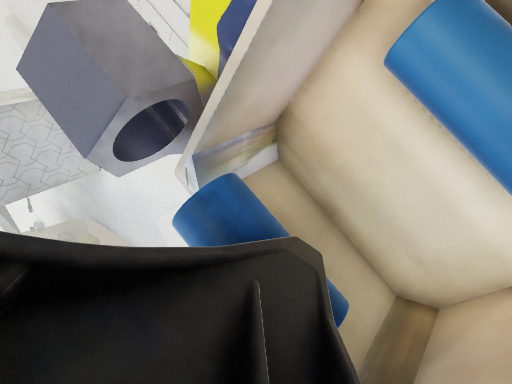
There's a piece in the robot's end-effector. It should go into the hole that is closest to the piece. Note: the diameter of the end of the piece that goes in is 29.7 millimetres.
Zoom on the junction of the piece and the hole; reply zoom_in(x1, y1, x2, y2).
zoom_in(60, 10, 270, 220)
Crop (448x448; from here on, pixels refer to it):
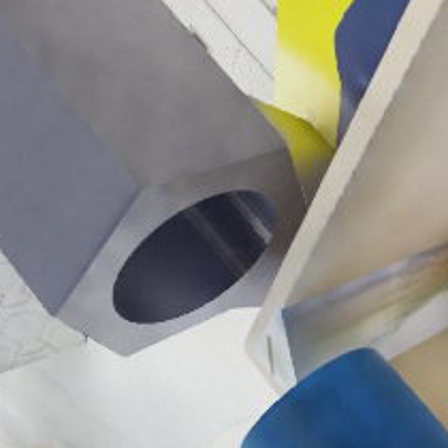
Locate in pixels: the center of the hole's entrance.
(199, 260)
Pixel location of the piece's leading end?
(308, 402)
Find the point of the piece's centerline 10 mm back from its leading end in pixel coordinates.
(345, 446)
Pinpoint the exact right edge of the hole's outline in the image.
(274, 205)
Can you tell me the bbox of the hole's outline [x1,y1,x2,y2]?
[112, 190, 276, 323]
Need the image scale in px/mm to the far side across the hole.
2.7
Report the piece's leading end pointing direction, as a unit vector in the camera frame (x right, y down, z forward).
[-0.65, -0.75, 0.16]
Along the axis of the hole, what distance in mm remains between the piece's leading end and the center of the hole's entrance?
33.3 mm
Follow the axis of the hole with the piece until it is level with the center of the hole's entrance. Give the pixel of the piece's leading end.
(192, 260)
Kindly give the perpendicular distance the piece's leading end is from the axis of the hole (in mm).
1.9
